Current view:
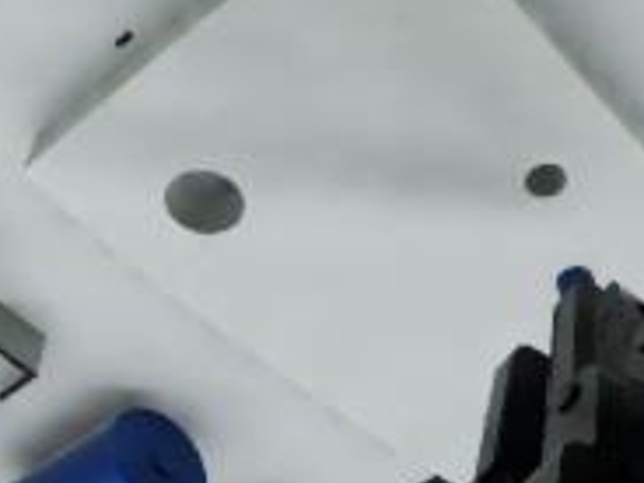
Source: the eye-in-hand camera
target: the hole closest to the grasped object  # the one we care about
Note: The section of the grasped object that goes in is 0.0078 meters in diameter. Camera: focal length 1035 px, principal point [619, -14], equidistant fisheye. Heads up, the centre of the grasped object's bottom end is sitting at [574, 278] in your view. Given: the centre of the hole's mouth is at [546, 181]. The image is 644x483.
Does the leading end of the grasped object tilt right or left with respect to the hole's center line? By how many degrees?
Unclear from this view: somewhere between 8 degrees left and 27 degrees right. I'd look again from closer, or from another side.
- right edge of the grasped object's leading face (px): [592, 273]

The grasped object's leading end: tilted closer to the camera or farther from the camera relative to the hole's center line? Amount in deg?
Hard to tell from this view: somewhere between 26 degrees closer and 9 degrees farther. A closer look or another angle would help.

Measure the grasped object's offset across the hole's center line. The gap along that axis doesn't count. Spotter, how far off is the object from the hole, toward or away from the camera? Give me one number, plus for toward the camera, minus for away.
-10.0 mm

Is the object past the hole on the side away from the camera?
Yes
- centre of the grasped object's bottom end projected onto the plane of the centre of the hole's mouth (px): [556, 215]
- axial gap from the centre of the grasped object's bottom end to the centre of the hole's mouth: 20.0 mm
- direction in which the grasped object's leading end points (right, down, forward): [-0.23, -0.47, 0.85]
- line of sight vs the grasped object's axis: 46 degrees
